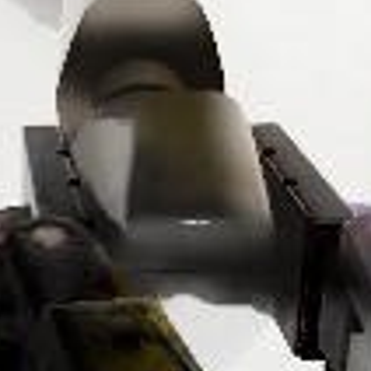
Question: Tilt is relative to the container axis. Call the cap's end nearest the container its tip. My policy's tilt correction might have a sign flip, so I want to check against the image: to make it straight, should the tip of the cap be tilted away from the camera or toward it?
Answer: The tip should be tilted away from the camera.
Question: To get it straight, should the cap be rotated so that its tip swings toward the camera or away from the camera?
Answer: Away from the camera
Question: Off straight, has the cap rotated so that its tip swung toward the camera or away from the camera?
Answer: Toward the camera
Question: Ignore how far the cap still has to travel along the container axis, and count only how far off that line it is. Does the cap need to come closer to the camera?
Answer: Yes.
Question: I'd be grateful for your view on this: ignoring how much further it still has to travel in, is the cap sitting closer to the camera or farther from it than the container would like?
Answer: farther
